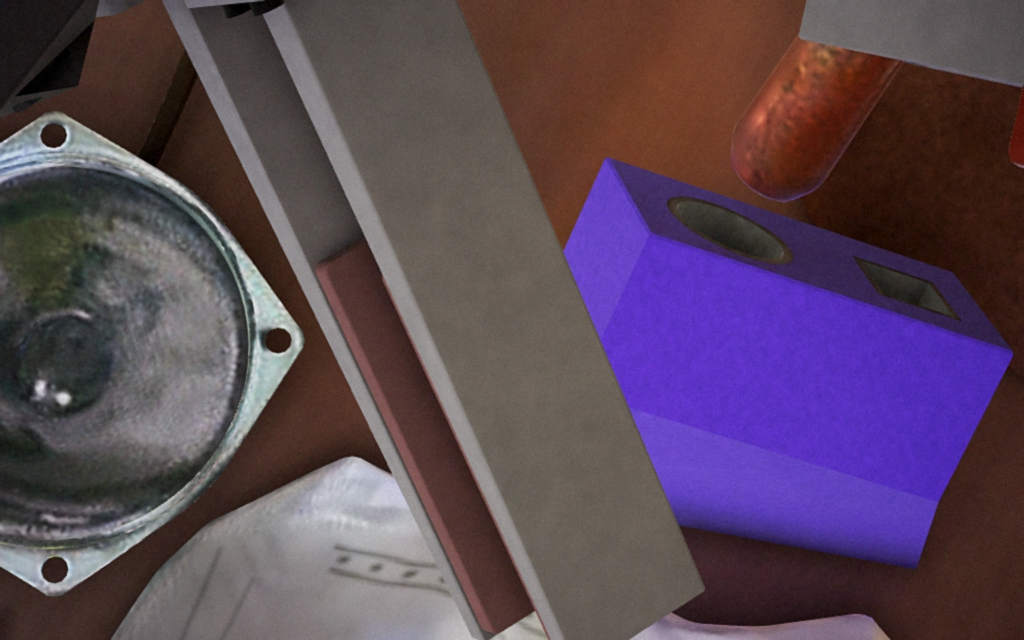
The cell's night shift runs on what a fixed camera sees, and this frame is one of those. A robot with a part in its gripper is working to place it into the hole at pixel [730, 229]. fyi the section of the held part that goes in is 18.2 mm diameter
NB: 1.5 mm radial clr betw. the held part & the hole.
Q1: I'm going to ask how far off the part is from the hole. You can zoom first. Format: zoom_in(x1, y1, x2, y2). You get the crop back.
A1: zoom_in(530, 0, 990, 460)
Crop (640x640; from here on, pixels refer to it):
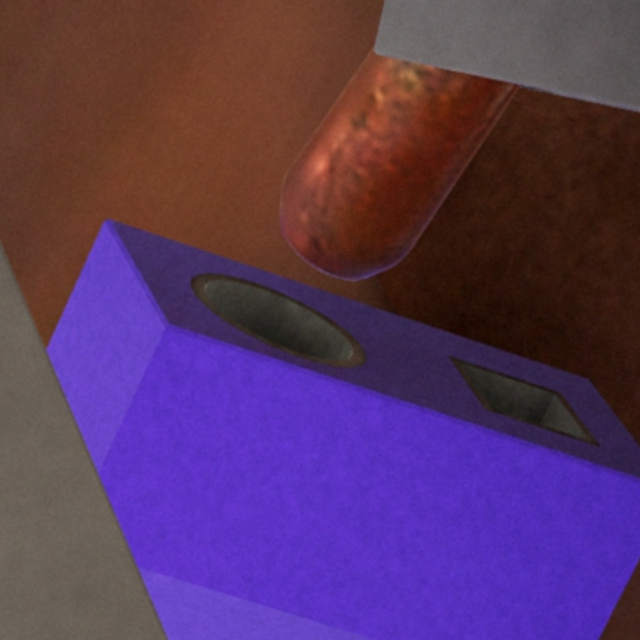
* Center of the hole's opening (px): (278, 319)
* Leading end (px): (319, 253)
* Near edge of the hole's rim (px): (268, 340)
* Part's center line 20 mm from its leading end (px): (405, 129)
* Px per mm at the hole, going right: 7.7
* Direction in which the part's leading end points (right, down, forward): [-0.49, 0.74, 0.45]

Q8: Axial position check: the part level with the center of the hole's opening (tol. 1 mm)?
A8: No
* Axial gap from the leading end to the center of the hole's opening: 15.6 mm
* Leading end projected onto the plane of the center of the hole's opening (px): (269, 361)
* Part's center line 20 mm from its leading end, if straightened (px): (386, 111)
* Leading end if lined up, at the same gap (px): (327, 215)

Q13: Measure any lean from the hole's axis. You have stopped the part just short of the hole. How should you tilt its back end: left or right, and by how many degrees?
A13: Left, 9°

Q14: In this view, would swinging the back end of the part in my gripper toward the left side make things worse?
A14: No

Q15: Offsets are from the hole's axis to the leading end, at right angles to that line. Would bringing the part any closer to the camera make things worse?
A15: Yes

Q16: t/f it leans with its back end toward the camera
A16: true

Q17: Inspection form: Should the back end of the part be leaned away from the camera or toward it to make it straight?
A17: The back end should be leaned 7° away from the camera.
